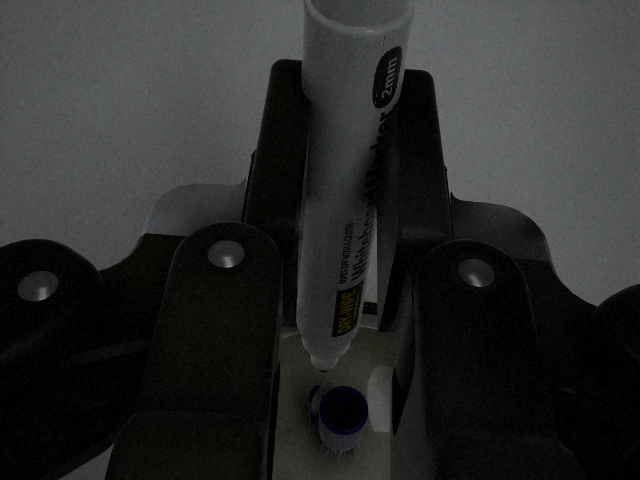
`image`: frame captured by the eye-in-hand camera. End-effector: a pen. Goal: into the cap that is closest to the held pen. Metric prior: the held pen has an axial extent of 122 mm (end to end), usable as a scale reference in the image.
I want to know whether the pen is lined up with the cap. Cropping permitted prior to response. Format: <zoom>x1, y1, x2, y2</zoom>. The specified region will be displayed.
<zoom>230, 310, 390, 470</zoom>
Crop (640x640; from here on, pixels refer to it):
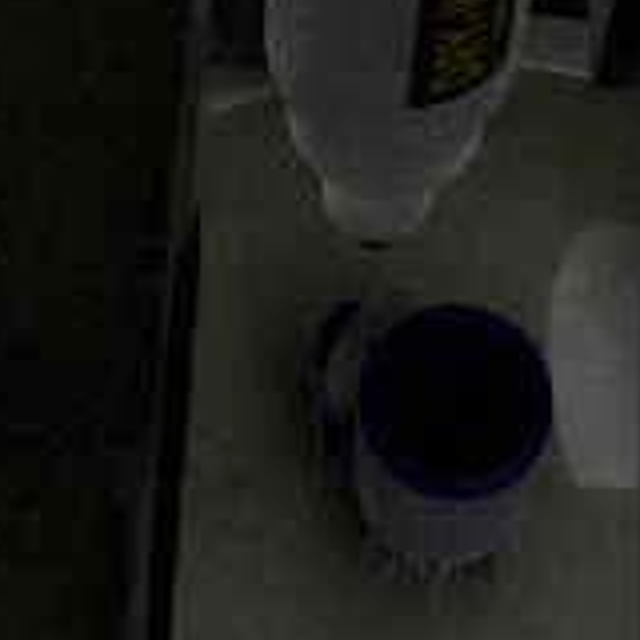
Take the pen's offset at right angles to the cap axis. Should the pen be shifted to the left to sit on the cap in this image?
No
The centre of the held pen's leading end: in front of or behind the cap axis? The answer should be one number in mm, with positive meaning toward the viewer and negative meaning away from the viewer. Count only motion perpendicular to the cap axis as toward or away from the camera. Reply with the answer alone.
0.0
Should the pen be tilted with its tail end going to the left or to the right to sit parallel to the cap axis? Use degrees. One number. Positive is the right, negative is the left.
0
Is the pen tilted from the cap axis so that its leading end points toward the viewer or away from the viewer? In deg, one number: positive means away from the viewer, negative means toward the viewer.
-4
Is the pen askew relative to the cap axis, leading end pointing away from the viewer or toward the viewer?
Toward
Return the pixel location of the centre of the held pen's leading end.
x=373, y=239
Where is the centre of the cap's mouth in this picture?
x=455, y=398
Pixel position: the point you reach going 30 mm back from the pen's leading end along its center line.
x=394, y=26
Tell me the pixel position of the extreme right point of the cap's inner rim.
x=538, y=410
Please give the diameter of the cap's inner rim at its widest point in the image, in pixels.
168 px
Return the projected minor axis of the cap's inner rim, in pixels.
162 px
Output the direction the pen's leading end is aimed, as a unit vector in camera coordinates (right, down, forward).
[-0.04, 0.58, 0.81]
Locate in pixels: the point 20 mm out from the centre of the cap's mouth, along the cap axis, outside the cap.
x=469, y=317
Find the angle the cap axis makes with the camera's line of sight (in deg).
17 deg
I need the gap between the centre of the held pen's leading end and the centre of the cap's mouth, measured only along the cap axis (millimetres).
33.5 mm
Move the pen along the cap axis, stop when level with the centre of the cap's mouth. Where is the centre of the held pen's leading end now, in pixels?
x=363, y=386
